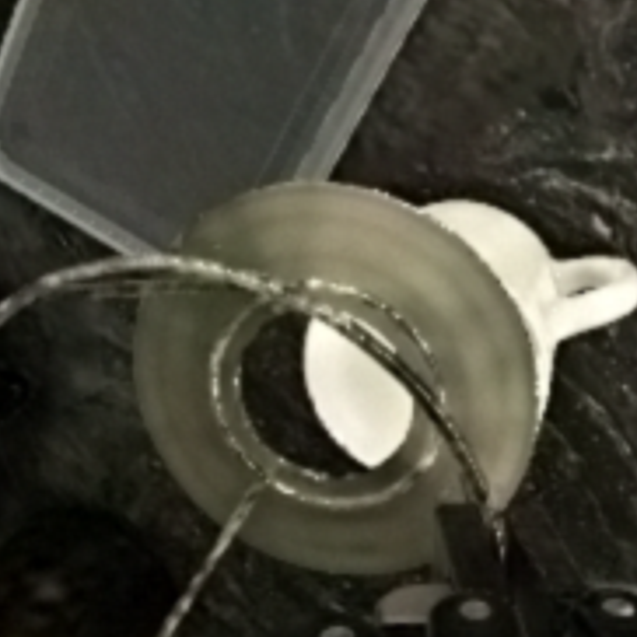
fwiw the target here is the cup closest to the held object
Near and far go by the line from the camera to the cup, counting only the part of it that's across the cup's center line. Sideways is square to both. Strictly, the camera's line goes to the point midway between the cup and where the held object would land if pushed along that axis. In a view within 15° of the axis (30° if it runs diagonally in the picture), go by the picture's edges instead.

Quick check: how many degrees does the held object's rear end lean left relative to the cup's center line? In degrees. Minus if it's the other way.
1
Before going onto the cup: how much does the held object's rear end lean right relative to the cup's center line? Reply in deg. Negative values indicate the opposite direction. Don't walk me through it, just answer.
-1
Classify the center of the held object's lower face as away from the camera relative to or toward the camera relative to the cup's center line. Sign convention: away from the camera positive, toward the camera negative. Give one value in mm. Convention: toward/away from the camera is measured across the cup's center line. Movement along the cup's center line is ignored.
-19.5
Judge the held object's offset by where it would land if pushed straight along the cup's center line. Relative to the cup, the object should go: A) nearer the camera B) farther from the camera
B
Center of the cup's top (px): (423, 374)
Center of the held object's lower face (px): (325, 392)
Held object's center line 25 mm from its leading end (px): (290, 438)
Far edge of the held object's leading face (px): (243, 540)
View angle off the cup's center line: 25°
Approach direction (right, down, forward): [0.28, -0.44, 0.85]
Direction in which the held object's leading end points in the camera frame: [0.30, -0.43, 0.85]
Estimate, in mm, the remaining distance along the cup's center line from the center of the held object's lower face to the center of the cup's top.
Can't tell exactly from this far: probably 73 to 105 mm. A closer look would settle it.
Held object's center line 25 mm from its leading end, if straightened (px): (292, 439)
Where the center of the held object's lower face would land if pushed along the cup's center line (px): (396, 291)
